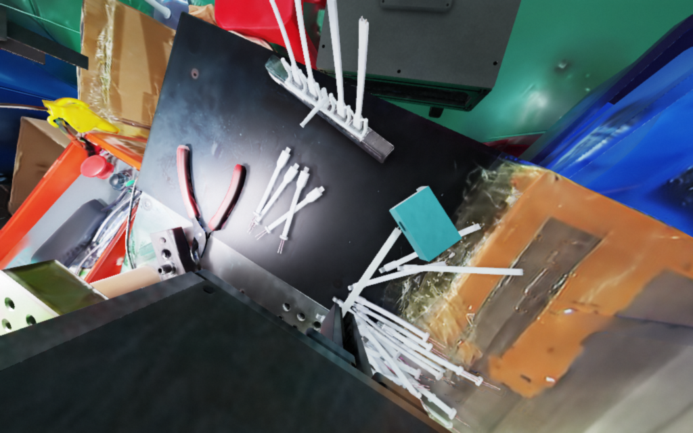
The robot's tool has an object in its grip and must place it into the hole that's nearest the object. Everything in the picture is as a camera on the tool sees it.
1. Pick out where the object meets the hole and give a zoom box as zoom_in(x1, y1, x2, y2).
zoom_in(350, 180, 450, 280)
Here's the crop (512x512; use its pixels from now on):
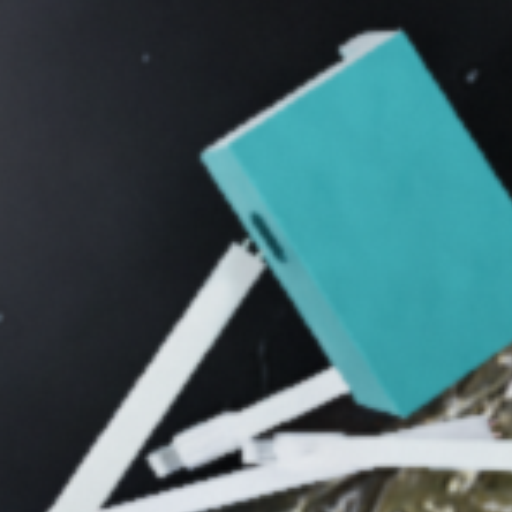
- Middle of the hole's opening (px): [268, 237]
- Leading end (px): [256, 244]
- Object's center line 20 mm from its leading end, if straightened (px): [162, 307]
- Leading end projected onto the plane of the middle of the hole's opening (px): [274, 231]

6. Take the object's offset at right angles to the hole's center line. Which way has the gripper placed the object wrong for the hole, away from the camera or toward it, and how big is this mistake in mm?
Toward the camera, 5 mm.

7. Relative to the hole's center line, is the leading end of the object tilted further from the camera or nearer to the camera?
Nearer

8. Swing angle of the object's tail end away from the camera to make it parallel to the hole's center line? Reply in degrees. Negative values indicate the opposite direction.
-7.0

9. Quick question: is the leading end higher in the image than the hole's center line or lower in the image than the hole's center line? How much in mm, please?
0 mm

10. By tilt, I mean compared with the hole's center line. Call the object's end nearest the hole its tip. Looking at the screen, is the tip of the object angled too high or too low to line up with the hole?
Too high

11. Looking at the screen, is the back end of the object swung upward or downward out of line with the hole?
downward
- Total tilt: 23.5 deg
